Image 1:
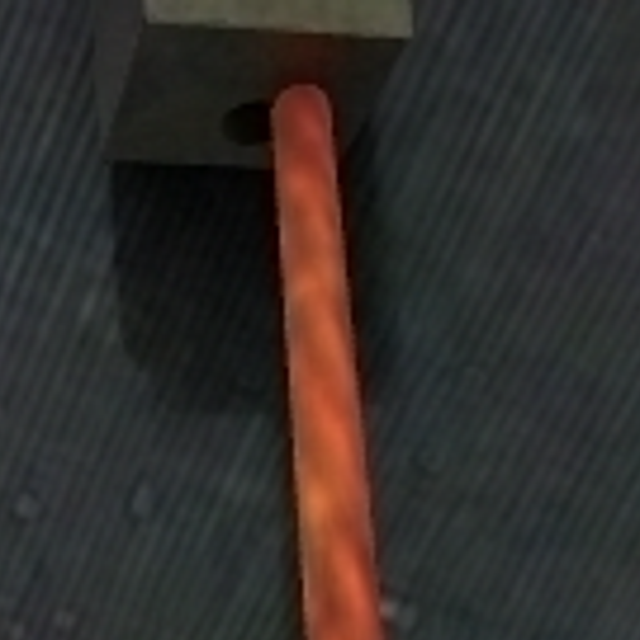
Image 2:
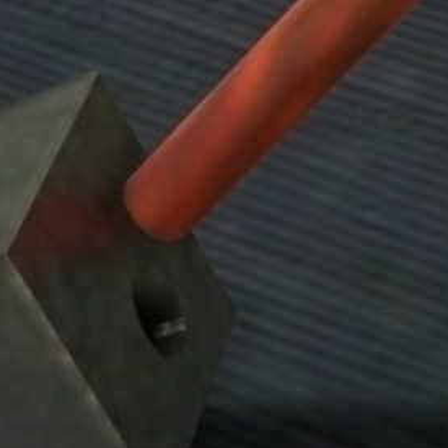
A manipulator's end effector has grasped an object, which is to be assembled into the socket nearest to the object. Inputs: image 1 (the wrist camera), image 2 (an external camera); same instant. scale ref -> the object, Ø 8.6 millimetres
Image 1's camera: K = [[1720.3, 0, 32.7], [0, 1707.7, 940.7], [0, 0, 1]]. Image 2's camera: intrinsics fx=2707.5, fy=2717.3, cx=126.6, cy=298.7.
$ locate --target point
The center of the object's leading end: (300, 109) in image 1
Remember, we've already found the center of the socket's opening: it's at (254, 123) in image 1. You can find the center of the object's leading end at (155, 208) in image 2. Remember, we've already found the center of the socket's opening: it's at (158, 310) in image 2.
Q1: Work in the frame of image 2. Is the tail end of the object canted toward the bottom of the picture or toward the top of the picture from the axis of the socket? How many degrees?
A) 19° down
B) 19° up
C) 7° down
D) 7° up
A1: B
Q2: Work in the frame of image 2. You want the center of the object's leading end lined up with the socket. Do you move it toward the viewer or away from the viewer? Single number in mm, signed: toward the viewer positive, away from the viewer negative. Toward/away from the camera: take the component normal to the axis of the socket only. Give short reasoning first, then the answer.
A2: Image 2: leading end at (155, 208), socket at (158, 310)
Image 1: leading end at (300, 109), socket at (254, 123)
Let g be the gap along the axis, d the offset away from image 2's camera, and s the offset downward in image 2
s ≈ -10.4 mm
In image 2 it looks 3.4 mm out along the axis: 0.91 g + 0.42 d + 0.01 s = 3.4
In image 1 it looks 6.9 mm across the axis (right is positive): 0.74 d - 0.67 s = 6.9
Solving: g = 3.9 mm, d = -0.1 mm
Answer: -0.1
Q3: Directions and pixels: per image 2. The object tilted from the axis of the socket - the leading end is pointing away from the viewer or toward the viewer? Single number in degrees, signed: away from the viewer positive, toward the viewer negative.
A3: 18
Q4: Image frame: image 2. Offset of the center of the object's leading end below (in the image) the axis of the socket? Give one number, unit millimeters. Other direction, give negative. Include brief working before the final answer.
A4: Leading end at (155, 208), socket at (158, 310)
Gap along the axis ≈ 3.9 mm
Pushed straight in, it lands at (125, 220)
Its miss has a component of 96.3 px toward the top of the picture
Scale that way ≈ 9.24 px/mm
Offset = 96.3 / 9.24 = 10.4 mm
Answer: -10.4
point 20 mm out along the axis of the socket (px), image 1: (262, 242)
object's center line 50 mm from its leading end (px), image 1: (317, 317)
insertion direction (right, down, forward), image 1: [-0.04, -0.99, 0.14]
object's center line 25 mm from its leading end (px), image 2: (287, 72)
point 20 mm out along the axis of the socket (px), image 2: (320, 252)
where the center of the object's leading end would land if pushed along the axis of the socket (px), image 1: (298, 86)
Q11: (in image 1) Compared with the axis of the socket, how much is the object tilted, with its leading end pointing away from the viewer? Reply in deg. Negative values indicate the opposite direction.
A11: 26
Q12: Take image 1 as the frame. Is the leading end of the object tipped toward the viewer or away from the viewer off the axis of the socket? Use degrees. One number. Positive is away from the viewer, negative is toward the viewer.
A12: 26
